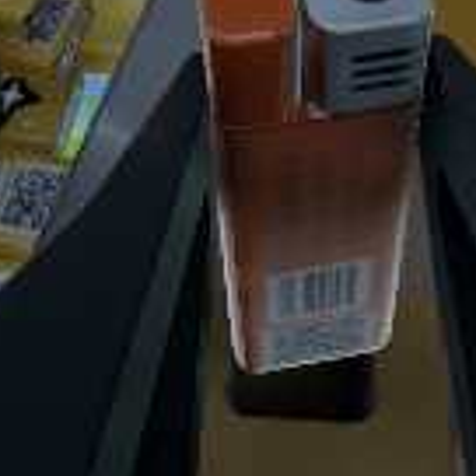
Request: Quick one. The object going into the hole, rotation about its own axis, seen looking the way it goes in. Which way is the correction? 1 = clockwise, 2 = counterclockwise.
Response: 1
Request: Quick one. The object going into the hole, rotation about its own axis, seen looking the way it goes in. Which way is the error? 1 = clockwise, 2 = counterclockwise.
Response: 2
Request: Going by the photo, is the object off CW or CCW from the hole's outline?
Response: It's off 11.4° CCW.
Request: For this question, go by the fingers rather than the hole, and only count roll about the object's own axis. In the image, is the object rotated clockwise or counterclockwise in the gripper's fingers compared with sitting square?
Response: counterclockwise
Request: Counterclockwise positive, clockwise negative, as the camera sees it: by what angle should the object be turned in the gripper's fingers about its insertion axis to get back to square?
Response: -8.8°
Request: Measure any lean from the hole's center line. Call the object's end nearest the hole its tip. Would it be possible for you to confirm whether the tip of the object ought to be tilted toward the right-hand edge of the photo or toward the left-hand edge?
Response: It ought to be tilted toward the left-hand edge.
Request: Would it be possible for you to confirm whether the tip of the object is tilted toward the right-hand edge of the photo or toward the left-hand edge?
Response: It is tilted toward the right-hand edge.
